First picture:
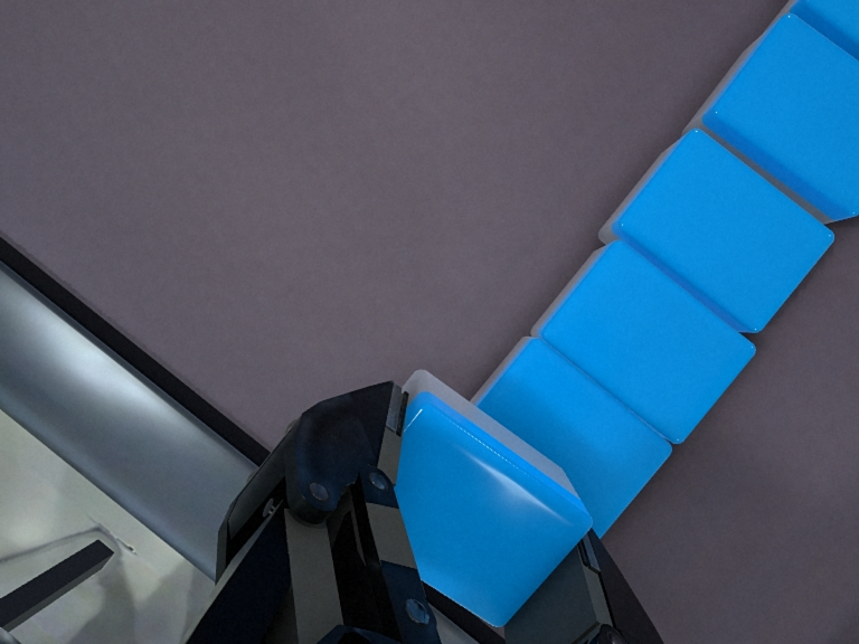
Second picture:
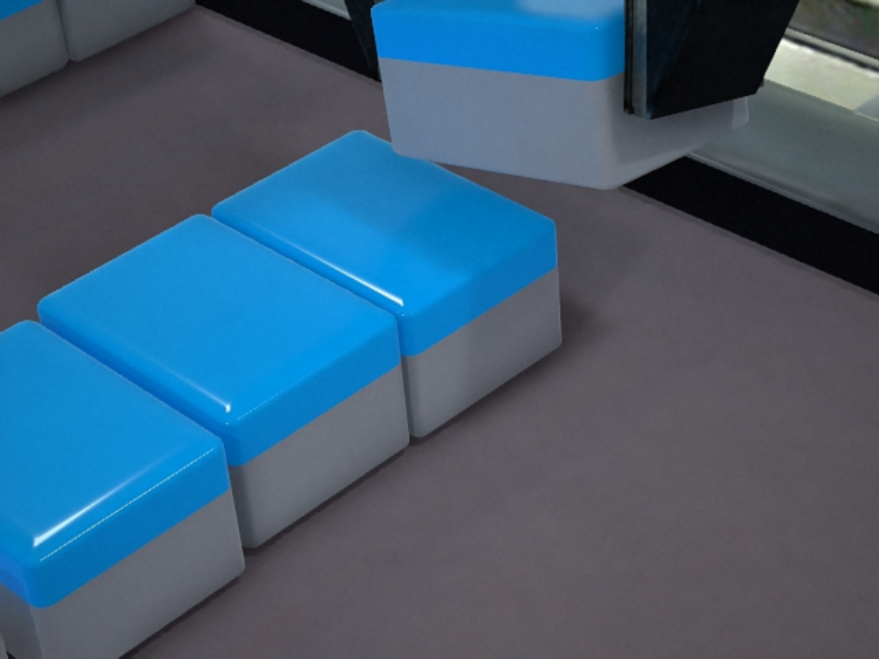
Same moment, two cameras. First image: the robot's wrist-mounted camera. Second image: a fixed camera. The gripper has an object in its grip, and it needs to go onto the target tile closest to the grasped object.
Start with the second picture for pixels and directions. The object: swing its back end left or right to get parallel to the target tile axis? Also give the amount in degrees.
4° right
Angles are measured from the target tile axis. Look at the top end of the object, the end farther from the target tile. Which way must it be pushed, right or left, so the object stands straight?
Right
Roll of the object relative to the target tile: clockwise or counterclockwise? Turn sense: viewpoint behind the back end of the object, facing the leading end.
counterclockwise
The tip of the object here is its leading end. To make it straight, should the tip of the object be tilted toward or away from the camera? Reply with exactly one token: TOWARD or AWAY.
AWAY
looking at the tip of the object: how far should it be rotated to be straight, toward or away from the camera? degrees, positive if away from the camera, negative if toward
+14°
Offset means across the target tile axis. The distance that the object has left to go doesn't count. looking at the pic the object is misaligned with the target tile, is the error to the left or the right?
to the right
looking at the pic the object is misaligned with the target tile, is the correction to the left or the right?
to the left
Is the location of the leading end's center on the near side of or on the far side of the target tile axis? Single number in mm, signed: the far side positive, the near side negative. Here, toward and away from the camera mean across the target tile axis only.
1.4
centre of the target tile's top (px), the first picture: [566, 441]
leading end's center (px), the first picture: [453, 469]
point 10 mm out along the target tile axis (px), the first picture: [573, 448]
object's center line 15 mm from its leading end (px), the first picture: [459, 497]
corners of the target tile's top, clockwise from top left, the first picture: [537, 334], [677, 449], [595, 547], [456, 432]
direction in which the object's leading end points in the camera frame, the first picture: [-0.07, -0.23, 0.97]
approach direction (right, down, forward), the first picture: [0.03, 0.00, 1.00]
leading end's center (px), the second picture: [567, 141]
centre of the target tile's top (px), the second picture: [379, 211]
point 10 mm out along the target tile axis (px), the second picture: [373, 161]
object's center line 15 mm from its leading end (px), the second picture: [557, 55]
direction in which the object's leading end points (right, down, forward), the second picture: [0.14, 0.92, 0.37]
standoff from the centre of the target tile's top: 10.0 mm
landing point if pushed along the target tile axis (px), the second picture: [570, 191]
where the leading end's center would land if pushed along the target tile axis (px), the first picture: [452, 461]
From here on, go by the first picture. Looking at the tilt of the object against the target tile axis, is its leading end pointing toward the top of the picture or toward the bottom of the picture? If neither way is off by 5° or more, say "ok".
up
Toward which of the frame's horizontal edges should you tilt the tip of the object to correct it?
Toward the bottom edge
